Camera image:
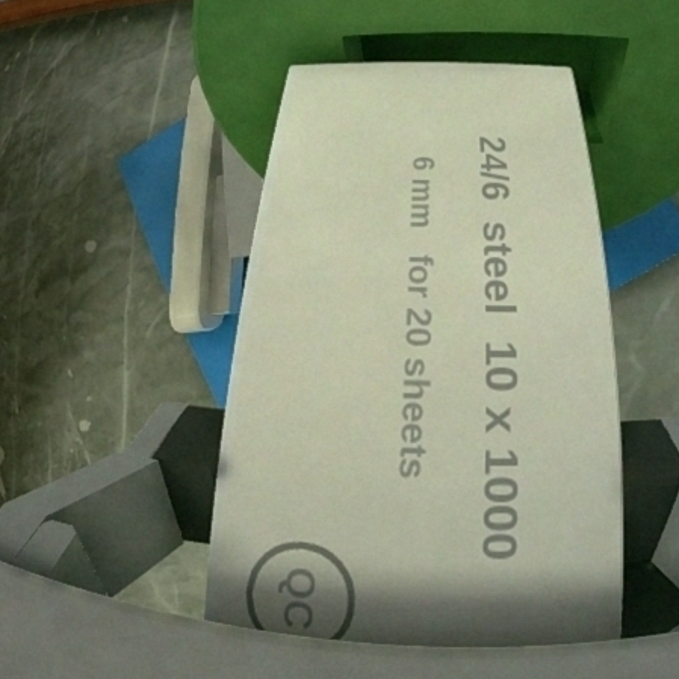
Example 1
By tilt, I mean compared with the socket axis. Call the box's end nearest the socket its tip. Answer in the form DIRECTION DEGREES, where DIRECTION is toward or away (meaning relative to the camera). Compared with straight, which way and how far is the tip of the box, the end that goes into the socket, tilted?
toward 6
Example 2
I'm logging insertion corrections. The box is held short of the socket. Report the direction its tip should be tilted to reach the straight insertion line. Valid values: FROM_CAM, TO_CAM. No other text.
FROM_CAM
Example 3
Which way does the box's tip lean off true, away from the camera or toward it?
Toward
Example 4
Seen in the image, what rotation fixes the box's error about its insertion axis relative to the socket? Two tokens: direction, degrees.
anticlockwise 2
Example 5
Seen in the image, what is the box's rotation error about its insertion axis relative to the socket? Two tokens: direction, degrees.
clockwise 2
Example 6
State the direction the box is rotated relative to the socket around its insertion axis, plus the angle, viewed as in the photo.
clockwise, 2°
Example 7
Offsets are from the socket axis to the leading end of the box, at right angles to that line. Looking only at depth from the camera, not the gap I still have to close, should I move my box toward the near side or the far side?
Toward the near side.
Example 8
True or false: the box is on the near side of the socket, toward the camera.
False
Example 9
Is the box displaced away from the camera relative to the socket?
Yes
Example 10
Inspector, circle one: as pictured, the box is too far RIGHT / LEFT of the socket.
Left
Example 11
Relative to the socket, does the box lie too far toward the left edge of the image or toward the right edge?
It lies too far toward the left edge.
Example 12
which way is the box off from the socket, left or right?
left
